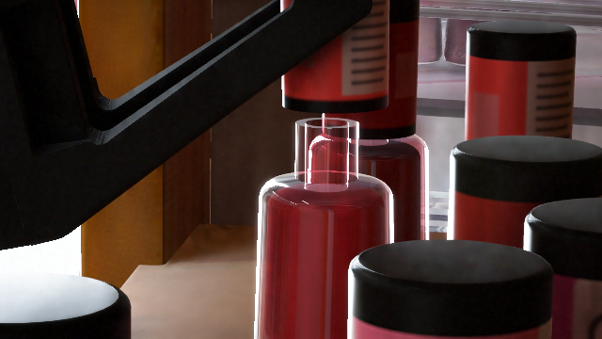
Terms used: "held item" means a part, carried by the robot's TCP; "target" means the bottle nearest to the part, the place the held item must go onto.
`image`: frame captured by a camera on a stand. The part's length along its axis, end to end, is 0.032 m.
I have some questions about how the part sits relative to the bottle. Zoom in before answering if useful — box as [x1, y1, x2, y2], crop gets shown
[260, 0, 420, 160]
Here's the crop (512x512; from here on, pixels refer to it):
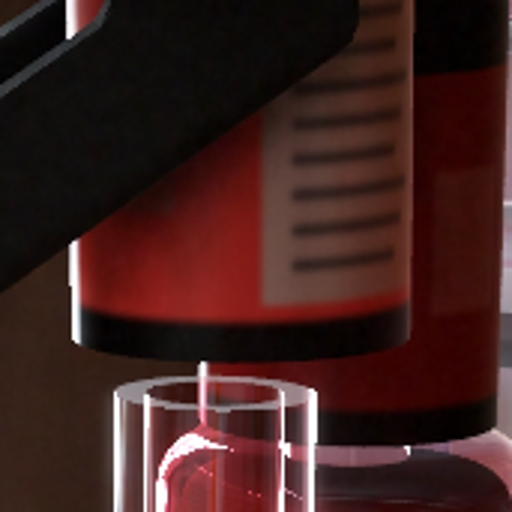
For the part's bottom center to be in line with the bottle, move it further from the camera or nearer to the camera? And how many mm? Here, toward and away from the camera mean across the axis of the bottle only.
3.4 mm further
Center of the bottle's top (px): (215, 393)
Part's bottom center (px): (241, 336)
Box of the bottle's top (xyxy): [113, 375, 317, 411]
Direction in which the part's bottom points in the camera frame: [0.01, 0.98, 0.19]
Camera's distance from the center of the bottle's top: 42.4 cm
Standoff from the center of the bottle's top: 4.3 mm
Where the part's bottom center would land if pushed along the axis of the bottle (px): (240, 402)
